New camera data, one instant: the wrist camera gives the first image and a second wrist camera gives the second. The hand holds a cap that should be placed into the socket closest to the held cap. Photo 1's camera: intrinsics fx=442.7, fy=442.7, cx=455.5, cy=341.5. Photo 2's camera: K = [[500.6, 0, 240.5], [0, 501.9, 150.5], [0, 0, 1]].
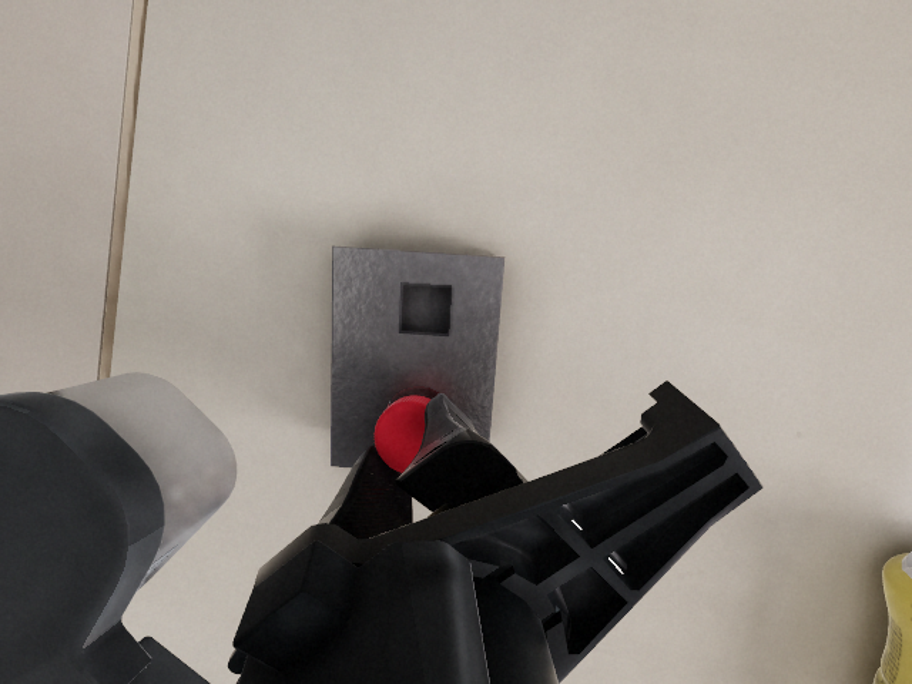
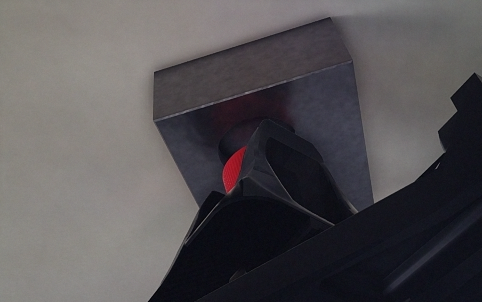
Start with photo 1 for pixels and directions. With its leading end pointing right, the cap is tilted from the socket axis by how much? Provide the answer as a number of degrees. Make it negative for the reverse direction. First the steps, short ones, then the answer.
Leading end at (415, 430)
10 mm back along its center line: (410, 438)
If it were straight, that would be at (412, 440)
The difference has a component of 2.8 px left
At about 2.51 px/mm, that's 2.8 / 2.51 = 1.1 mm
Its tail end leans asin(1.1 / 10) = 6° that way, so its leading end points right
Answer: 6
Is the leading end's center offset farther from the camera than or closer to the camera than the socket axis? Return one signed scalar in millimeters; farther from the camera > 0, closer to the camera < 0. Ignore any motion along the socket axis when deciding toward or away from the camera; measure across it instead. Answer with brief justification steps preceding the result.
Photo 1: leading end at (415, 430), socket at (419, 419)
Photo 2: leading end at (263, 169), socket at (258, 148)
Let g be the gap along the axis, d the offset away from photo 1's camera, and s the offset to the right in photo 1
s ≈ 0.0 mm
In photo 1 it looks 4.8 mm out along the axis: 0.38 g + 0.93 d = 4.8
In photo 2 it looks 7.7 mm out along the axis: 0.68 g - 0.73 d - 0.12 s = 7.7
Solving: g = 11.7 mm, d = 0.4 mm
Answer: 0.4
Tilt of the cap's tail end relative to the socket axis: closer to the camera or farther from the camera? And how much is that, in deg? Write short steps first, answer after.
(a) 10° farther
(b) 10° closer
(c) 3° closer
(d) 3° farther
If it were straight, the cap would be seen about 24° from end-on
It's seen about 21° from end-on
Its tail end leans 24 - 21 = 3° closer to the camera, so its leading end points farther from the camera
Answer: c
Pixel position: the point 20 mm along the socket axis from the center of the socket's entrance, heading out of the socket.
(413, 437)
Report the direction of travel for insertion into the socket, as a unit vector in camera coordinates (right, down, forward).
[0.04, -0.19, 0.98]
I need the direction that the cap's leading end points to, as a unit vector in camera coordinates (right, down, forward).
[0.13, -0.09, 0.99]
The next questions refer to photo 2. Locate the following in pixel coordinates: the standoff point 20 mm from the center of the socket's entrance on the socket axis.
(266, 186)
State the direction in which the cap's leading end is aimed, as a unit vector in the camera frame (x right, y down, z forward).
[-0.23, -0.70, 0.68]
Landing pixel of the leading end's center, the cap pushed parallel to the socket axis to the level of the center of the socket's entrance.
(258, 147)
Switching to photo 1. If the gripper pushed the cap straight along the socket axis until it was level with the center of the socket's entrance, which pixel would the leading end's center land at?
(419, 420)
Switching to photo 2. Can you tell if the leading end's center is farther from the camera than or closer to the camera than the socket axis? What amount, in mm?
Closer, 0.4 mm
